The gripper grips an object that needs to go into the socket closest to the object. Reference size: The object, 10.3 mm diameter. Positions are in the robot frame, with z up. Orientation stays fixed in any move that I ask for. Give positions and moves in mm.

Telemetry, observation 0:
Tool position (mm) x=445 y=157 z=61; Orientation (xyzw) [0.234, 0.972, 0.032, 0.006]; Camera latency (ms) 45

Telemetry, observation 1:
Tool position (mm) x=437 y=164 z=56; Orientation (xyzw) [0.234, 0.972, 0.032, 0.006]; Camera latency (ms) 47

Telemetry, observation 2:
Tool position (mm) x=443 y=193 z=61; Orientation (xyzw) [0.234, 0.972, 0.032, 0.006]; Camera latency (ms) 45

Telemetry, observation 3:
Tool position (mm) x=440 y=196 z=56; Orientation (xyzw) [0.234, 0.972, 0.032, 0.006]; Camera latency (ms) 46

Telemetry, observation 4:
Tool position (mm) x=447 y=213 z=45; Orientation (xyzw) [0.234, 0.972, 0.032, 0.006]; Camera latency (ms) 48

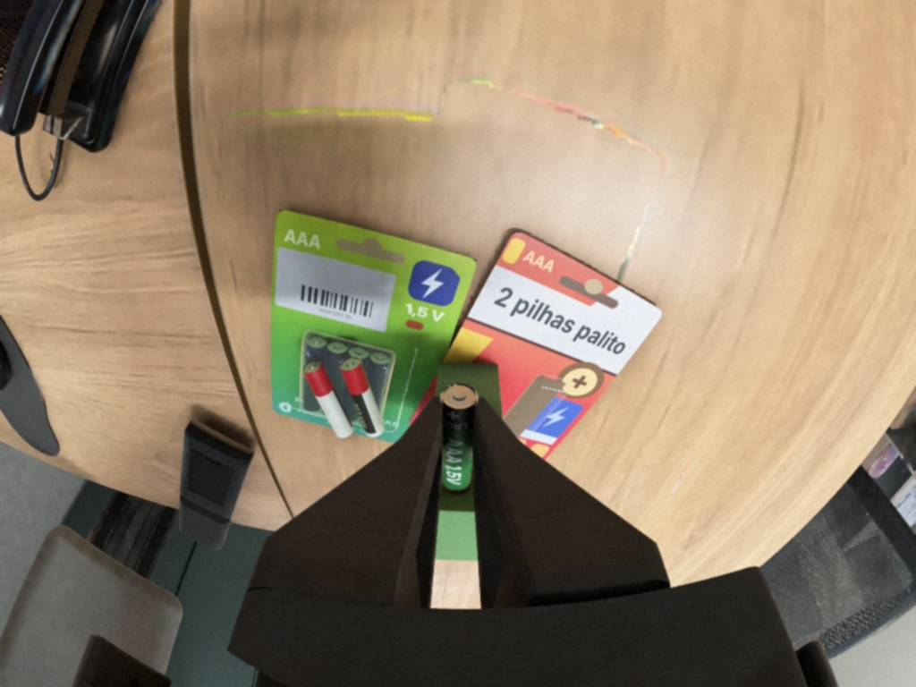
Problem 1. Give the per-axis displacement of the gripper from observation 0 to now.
x=2 y=56 z=-16
